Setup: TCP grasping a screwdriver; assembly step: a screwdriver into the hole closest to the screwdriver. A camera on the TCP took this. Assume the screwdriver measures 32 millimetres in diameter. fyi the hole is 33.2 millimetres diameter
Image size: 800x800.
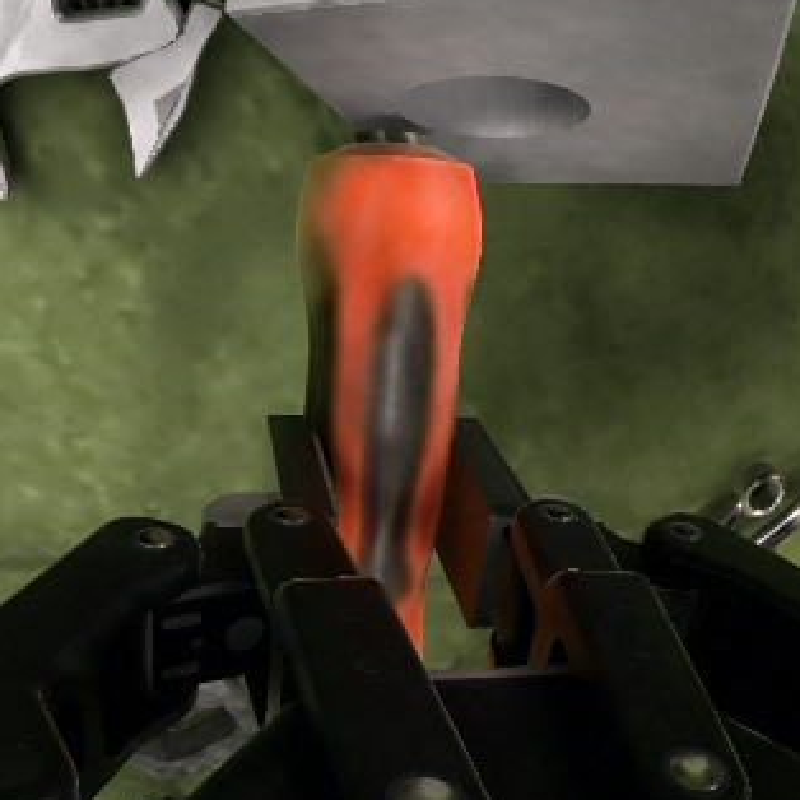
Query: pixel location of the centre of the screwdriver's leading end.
(391, 137)

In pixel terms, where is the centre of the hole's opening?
(493, 109)

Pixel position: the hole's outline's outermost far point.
(488, 137)

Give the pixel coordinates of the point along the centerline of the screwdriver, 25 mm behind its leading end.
(386, 280)

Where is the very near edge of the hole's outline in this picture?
(498, 75)

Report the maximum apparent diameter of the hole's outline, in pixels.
195

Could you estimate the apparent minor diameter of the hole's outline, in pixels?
61

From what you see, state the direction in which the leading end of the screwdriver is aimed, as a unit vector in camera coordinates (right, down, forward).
[0.03, -0.99, -0.13]

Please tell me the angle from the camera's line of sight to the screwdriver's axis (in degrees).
82

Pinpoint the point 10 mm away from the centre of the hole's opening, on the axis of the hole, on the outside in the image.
(493, 166)

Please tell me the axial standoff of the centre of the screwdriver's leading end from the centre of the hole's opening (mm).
4.4

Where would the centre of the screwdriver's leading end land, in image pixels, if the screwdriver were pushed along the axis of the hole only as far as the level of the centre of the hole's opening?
(391, 112)

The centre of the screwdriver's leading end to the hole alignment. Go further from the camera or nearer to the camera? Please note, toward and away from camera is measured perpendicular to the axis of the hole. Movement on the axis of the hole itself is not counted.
nearer

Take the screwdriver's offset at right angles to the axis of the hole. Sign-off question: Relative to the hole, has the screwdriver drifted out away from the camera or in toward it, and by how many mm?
Out away from the camera, 3.6 mm

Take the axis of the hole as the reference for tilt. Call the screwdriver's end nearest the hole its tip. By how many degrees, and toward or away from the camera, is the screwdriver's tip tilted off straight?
8 degrees, toward the camera.

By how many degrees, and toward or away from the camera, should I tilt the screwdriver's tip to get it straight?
8 degrees, away from the camera.

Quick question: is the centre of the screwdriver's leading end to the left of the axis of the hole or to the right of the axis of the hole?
left

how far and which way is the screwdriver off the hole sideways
17.4 mm left

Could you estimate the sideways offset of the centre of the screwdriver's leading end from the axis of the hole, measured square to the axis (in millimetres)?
17.8
